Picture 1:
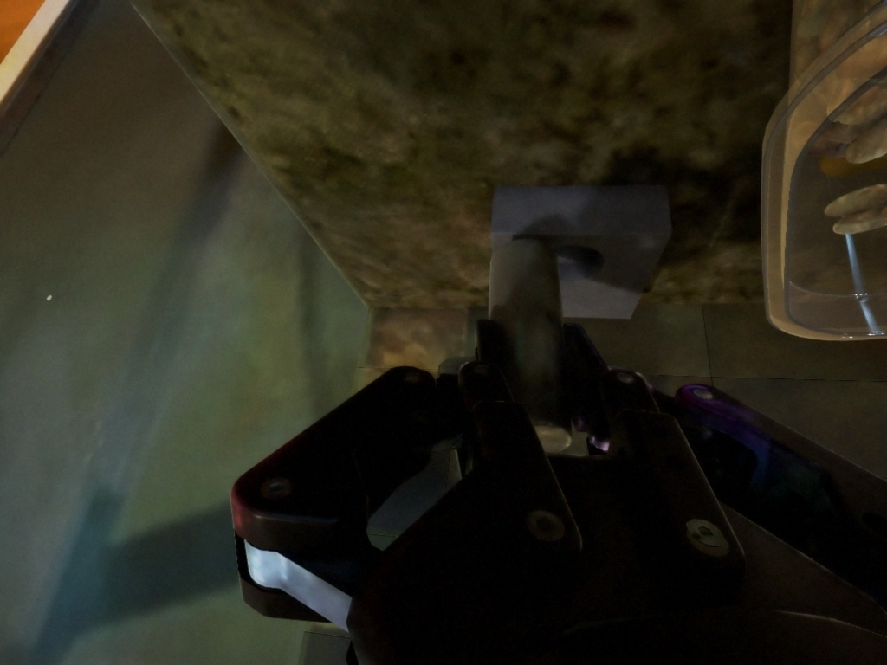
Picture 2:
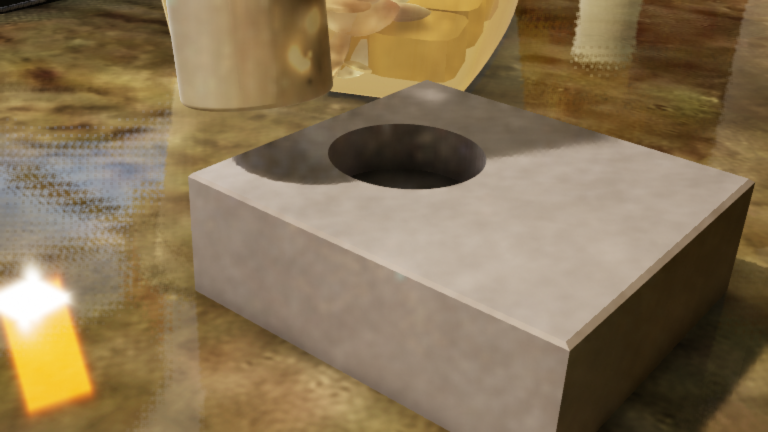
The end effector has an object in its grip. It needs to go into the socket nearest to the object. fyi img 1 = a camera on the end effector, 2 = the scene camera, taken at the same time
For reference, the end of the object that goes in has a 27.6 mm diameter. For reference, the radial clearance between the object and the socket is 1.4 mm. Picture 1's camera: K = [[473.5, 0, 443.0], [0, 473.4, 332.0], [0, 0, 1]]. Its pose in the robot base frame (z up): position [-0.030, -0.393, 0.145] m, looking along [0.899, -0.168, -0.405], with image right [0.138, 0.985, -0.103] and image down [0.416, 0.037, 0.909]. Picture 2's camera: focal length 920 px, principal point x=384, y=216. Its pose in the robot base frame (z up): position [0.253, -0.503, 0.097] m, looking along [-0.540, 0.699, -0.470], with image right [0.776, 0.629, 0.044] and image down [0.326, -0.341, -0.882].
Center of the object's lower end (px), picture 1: x=524, y=262
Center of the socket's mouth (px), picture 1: x=569, y=264
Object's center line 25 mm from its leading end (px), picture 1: x=525, y=310
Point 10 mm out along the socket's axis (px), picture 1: x=569, y=283
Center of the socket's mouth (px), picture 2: x=407, y=154
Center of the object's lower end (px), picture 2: x=257, y=95
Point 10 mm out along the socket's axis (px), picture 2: x=410, y=105
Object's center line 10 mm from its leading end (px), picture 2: x=251, y=40
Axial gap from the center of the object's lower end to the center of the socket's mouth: 11.9 mm
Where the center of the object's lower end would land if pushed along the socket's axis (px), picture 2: x=259, y=155
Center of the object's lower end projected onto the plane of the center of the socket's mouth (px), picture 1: x=525, y=238
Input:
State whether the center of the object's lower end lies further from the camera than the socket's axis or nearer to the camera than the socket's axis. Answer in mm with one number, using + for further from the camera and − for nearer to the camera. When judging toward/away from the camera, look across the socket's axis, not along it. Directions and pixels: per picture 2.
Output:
-2.1
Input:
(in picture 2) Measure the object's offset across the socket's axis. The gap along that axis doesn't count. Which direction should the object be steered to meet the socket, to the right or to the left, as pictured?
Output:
It should be steered to the right.
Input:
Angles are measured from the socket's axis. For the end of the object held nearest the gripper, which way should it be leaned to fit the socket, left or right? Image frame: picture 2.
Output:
right
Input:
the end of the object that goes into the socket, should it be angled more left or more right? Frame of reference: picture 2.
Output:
left
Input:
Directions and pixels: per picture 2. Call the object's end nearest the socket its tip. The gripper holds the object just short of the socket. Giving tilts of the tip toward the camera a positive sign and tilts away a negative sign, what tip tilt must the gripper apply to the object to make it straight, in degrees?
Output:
-9.1°
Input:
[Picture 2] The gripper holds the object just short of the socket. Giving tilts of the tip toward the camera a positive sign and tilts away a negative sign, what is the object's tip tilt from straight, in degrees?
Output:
+9.1°
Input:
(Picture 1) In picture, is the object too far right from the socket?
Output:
No
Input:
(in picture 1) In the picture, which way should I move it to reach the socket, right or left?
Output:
right
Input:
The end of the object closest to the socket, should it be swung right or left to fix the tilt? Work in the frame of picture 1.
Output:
It should be swung right.
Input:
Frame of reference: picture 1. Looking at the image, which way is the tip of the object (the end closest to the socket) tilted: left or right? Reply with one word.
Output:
left
